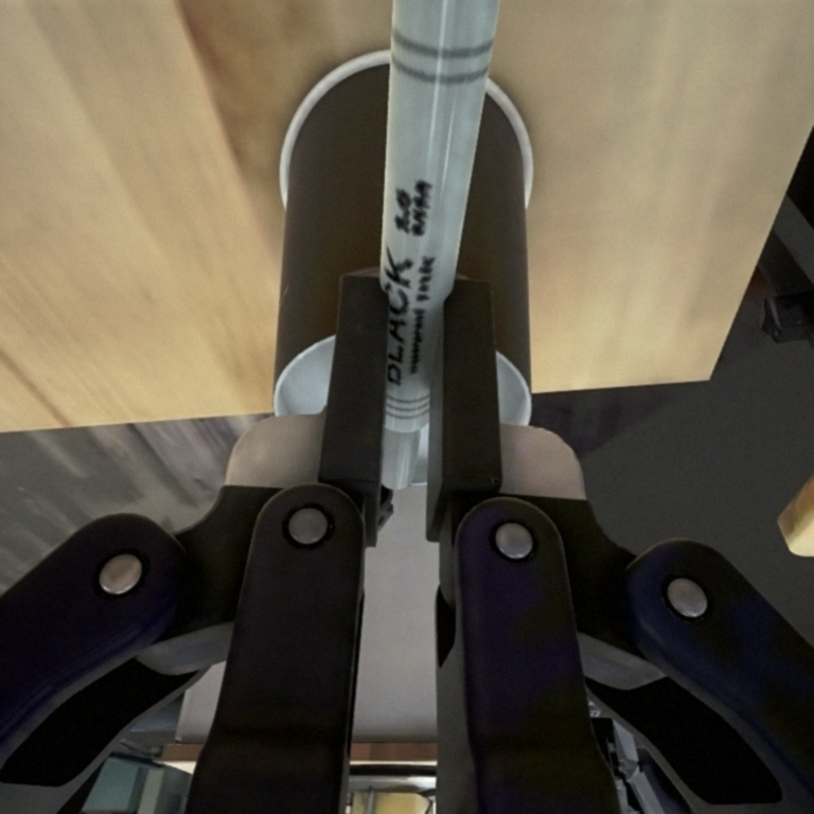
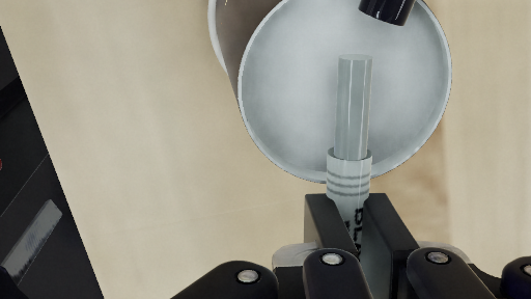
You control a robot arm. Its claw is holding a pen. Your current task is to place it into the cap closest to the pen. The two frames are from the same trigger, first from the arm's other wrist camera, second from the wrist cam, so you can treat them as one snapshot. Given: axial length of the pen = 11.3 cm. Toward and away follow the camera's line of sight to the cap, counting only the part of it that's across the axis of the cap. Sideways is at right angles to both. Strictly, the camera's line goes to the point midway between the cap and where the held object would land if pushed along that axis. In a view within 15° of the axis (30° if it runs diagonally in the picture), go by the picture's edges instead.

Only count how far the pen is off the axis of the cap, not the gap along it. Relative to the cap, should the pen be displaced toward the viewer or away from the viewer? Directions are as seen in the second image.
Away from the viewer

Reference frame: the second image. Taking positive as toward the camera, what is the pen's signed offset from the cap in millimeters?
+2.3 mm

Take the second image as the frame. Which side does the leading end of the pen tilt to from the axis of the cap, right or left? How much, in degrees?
Left, 18.7°

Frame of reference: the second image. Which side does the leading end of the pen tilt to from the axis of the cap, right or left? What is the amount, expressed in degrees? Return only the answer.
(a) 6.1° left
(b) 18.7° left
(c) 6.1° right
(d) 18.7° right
b
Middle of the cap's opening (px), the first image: [370, 488]
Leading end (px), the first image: [395, 473]
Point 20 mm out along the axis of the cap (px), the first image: [399, 445]
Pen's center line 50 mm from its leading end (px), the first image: [411, 327]
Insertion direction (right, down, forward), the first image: [-0.38, 0.60, 0.70]
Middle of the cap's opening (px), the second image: [380, 17]
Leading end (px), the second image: [355, 57]
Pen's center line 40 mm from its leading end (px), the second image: [347, 197]
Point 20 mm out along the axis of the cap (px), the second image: [351, 88]
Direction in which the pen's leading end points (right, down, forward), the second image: [0.00, -0.94, -0.34]
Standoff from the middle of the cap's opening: 11.2 mm
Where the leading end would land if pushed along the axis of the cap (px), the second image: [372, 15]
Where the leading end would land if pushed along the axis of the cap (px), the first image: [379, 496]

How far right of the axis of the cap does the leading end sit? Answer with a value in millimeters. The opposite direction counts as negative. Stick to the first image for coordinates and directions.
3.1
